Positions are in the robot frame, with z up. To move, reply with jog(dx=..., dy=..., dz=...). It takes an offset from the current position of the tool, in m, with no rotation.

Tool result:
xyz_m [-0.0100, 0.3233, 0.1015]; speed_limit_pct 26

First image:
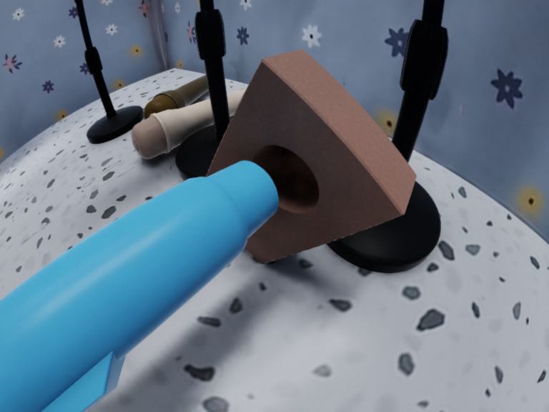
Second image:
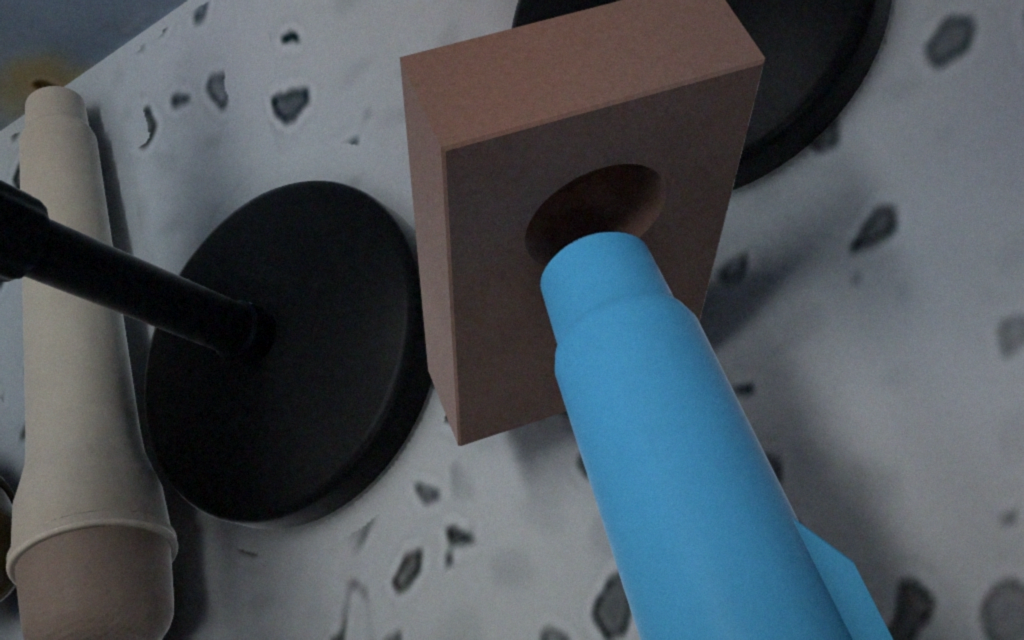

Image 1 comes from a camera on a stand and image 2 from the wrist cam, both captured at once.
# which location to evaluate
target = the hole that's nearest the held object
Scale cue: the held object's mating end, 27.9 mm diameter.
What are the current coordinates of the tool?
[-0.0100, 0.3233, 0.1015]
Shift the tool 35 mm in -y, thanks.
jog(dx=0.0000, dy=-0.0350, dz=0.0000)
